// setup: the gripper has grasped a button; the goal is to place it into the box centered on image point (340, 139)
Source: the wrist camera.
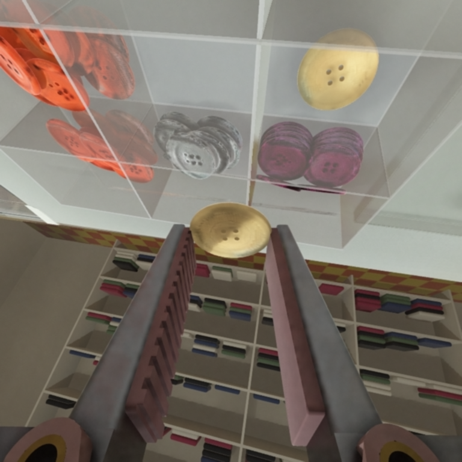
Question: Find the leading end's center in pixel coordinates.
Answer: [230, 229]
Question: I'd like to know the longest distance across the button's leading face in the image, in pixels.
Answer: 80 px
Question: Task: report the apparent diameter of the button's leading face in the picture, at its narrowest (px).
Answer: 51 px
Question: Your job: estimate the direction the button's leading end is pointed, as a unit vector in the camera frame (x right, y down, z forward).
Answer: [0.07, -0.77, 0.63]
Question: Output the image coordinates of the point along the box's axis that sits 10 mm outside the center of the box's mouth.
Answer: [341, 161]
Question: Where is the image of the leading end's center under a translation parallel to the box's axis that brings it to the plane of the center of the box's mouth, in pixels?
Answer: [241, 179]
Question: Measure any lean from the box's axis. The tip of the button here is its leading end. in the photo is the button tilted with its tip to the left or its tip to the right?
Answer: left
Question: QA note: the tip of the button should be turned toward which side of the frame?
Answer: Right
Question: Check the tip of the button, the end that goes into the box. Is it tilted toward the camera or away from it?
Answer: Away from it
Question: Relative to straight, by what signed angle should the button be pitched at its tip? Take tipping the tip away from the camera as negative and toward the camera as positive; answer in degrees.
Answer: +9°
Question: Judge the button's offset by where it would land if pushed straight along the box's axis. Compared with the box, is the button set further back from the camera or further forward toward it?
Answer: Further back
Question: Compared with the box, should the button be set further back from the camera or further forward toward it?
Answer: Further forward
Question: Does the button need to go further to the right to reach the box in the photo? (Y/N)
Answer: Y
